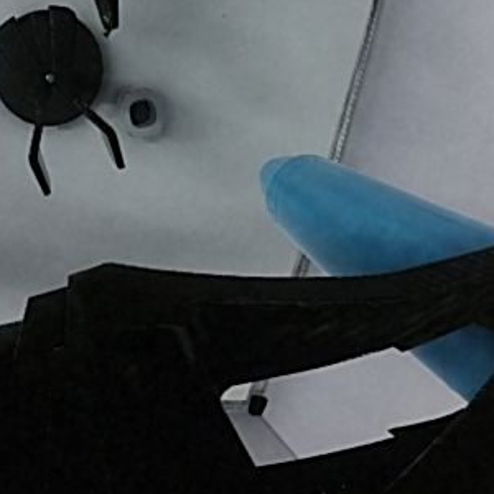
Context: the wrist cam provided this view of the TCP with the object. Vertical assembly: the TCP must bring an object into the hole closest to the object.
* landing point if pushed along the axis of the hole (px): (153, 121)
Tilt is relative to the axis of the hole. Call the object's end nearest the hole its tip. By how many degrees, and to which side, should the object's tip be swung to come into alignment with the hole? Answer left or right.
10 degrees, left
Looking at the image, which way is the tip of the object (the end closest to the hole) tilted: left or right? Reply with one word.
right
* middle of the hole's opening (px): (143, 113)
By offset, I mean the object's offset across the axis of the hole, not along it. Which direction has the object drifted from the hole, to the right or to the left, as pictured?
It has drifted to the right.
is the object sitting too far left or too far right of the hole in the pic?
too far right
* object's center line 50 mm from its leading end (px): (320, 204)
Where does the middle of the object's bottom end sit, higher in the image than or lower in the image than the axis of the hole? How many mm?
lower, 7.5 mm
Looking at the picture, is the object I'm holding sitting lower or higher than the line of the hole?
lower
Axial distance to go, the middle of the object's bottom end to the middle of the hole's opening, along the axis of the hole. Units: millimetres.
Can't tell exactly from nearly end-on: about 221 to 265 mm. A look from the side would help.
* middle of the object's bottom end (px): (275, 173)
